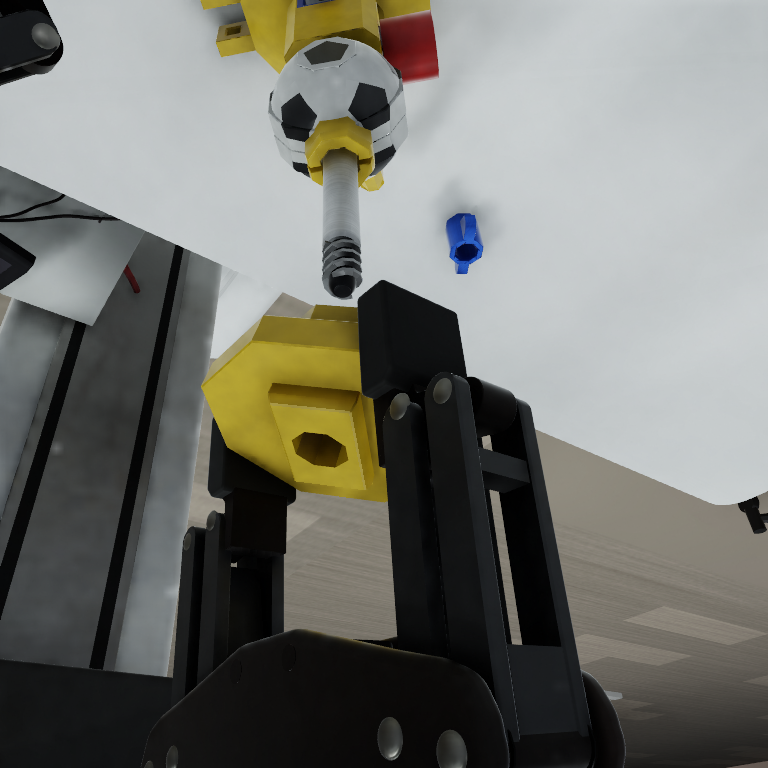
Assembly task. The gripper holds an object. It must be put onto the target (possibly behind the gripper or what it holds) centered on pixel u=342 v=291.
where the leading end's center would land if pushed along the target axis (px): (349, 273)
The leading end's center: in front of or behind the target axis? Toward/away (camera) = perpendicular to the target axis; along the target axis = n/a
in front
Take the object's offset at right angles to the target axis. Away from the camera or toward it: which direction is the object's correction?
Away from the camera.
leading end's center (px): (351, 353)
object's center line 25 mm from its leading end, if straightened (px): (354, 451)
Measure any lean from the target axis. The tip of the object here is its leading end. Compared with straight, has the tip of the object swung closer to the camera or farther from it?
farther
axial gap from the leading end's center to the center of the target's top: 25 mm
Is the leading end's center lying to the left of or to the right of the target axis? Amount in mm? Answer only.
right, 2 mm
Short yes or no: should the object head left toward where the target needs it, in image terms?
Yes
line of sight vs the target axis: 45°
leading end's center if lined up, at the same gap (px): (343, 370)
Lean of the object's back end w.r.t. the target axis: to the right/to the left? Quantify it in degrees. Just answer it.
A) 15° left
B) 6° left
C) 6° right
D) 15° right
A
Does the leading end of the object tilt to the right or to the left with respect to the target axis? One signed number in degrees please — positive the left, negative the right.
-15
